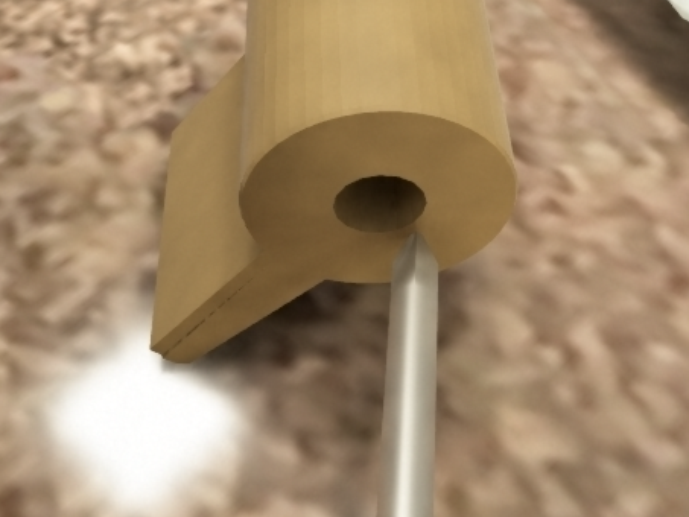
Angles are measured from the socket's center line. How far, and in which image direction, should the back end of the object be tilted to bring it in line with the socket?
6° to the right
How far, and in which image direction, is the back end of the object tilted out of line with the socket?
6° to the left
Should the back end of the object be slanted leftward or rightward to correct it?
It should be slanted rightward.
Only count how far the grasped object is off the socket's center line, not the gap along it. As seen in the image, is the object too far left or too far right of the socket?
Too far right
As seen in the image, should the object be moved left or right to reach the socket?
Left
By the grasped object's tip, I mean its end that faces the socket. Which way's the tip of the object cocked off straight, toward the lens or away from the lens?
Away
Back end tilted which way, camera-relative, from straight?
Toward the camera.
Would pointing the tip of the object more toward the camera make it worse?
No
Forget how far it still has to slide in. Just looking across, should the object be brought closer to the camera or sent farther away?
closer
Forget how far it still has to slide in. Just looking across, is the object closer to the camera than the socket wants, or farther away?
farther away
